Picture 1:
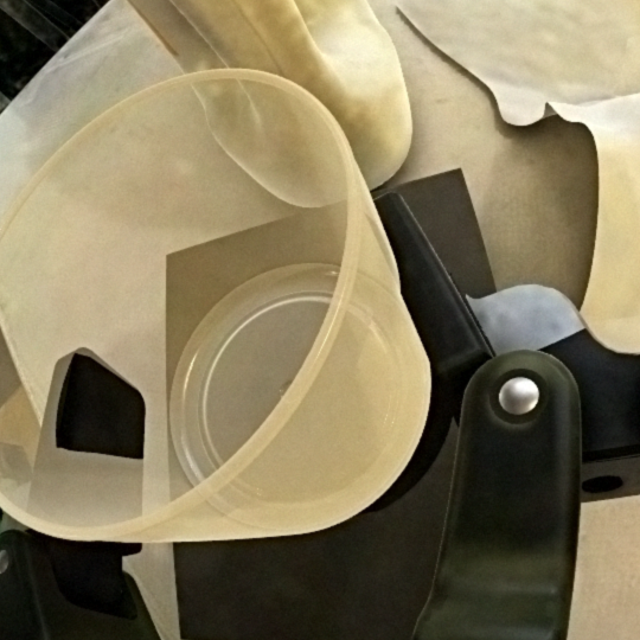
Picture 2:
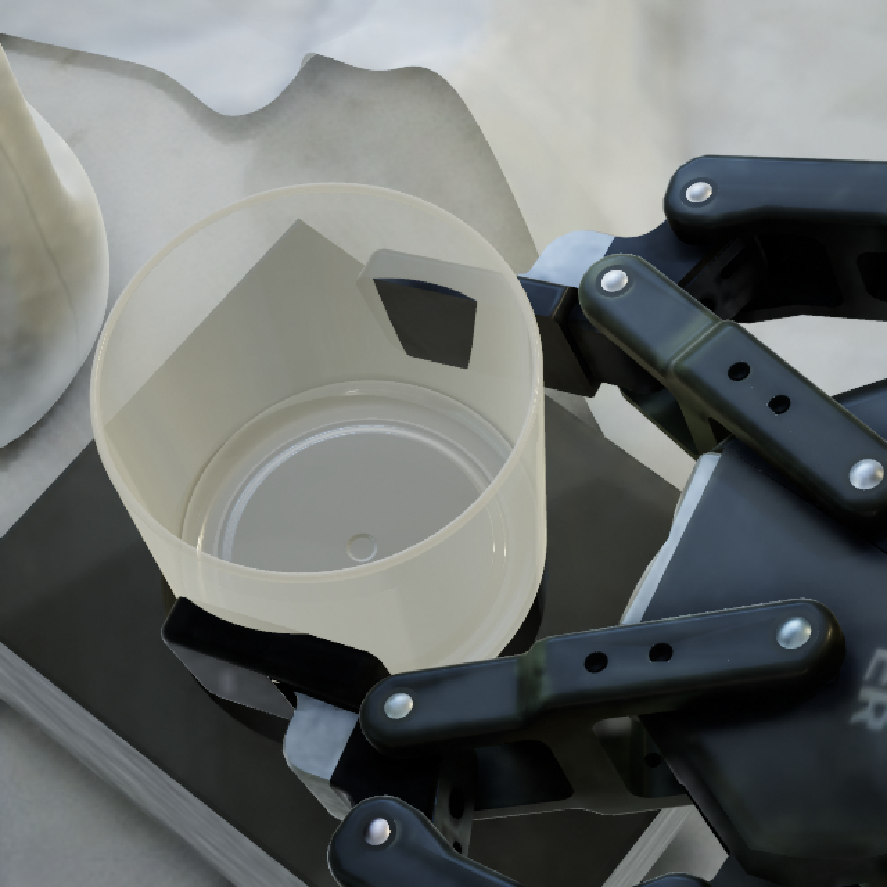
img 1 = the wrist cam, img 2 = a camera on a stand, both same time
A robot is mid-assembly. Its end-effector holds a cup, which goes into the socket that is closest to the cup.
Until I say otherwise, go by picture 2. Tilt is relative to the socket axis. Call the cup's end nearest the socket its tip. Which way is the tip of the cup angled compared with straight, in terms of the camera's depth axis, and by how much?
Toward the camera, 4.2°
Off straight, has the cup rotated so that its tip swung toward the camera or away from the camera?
Toward the camera
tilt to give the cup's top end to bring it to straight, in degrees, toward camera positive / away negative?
+4.2°
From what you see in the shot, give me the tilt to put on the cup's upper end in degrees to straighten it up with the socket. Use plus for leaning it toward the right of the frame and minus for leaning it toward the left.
5.2°
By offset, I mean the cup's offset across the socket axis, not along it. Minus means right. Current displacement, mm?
-2 mm
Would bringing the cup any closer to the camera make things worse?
Yes
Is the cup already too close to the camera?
Yes
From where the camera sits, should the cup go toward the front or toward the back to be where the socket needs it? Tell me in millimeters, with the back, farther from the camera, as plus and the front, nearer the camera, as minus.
+3 mm
